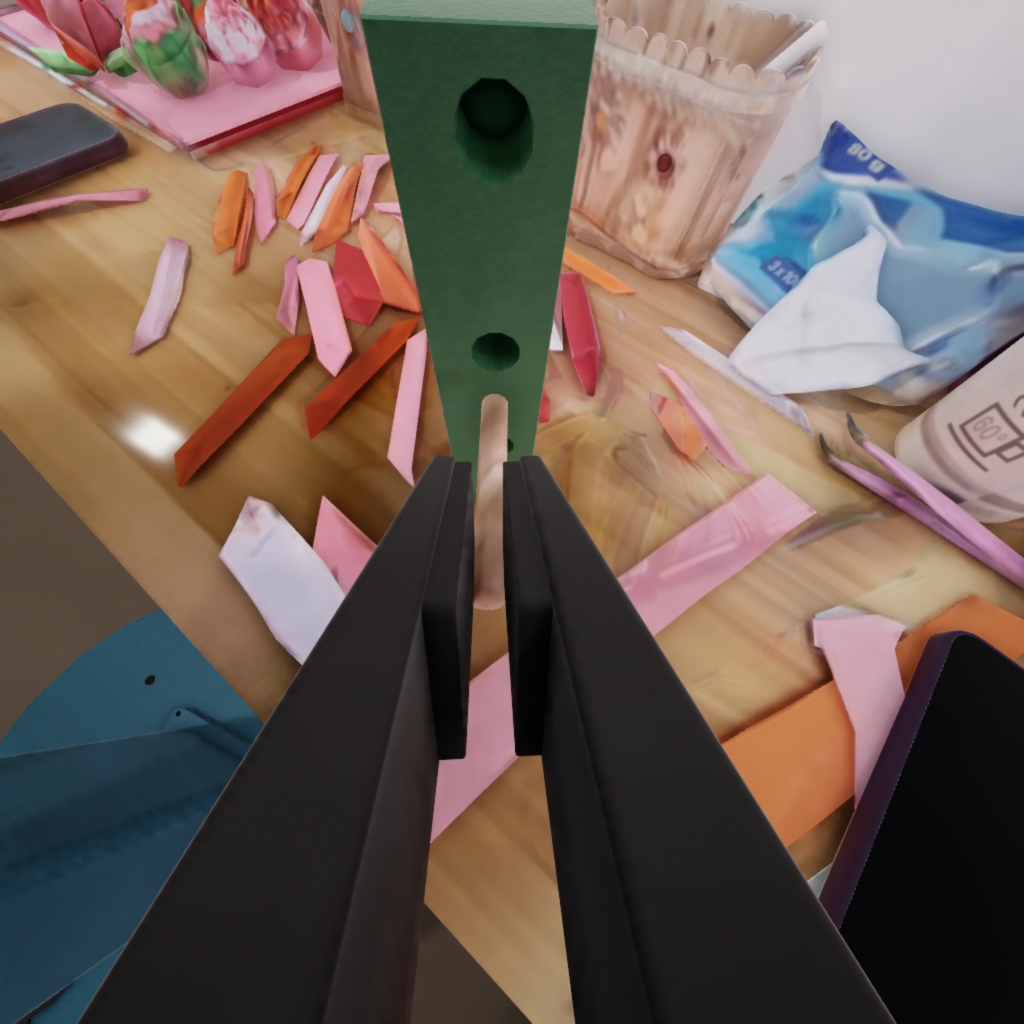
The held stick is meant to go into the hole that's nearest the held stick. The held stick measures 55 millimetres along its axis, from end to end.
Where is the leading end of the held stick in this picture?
(495, 402)
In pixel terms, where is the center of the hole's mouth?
(495, 353)
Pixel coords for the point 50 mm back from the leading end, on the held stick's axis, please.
(488, 580)
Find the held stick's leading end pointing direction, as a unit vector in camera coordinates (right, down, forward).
[0.00, -0.85, 0.53]
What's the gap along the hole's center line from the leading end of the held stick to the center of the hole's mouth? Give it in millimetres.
11.7 mm
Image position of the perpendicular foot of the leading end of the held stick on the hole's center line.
(495, 387)
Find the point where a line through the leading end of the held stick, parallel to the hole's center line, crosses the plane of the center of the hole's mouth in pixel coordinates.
(495, 368)
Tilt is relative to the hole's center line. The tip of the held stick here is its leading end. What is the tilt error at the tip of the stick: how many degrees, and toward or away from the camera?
8° away from the camera
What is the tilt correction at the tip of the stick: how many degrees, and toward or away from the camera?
8° toward the camera
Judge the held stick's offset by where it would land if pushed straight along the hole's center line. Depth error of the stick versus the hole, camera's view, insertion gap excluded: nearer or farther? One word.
farther
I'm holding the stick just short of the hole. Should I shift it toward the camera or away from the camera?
I should shift it toward the camera.
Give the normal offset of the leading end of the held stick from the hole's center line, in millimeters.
5.5 mm
